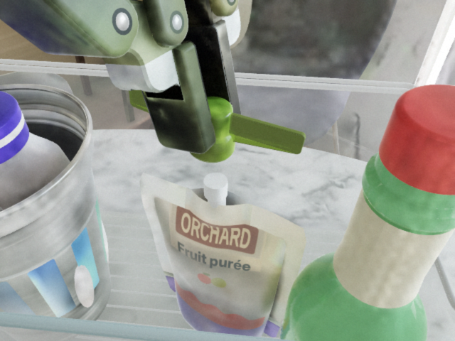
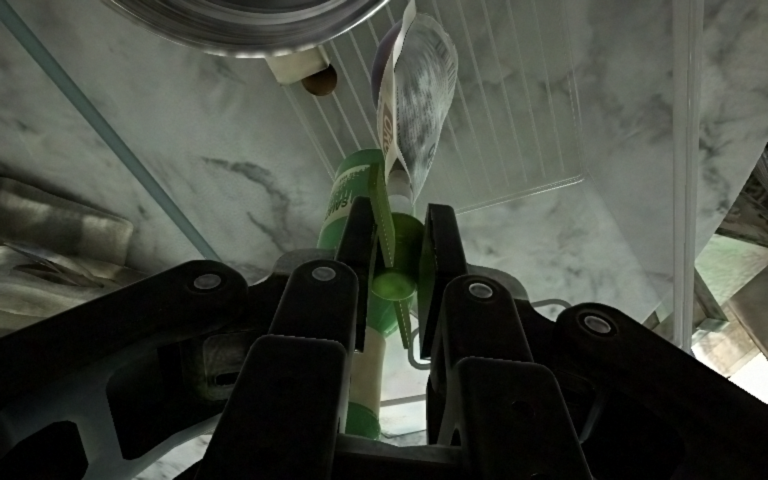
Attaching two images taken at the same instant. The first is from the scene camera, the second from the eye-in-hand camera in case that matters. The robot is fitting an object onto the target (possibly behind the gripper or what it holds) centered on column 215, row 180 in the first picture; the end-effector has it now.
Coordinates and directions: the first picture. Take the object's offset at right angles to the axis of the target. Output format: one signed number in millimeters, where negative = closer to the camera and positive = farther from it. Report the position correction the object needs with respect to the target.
-2
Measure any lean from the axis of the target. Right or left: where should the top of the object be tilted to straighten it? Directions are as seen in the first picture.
left
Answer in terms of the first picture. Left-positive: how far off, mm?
2 mm
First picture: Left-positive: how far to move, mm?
-2 mm
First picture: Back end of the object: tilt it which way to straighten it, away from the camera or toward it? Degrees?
Away from the camera, 3.2°
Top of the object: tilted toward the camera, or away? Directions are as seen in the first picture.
Toward
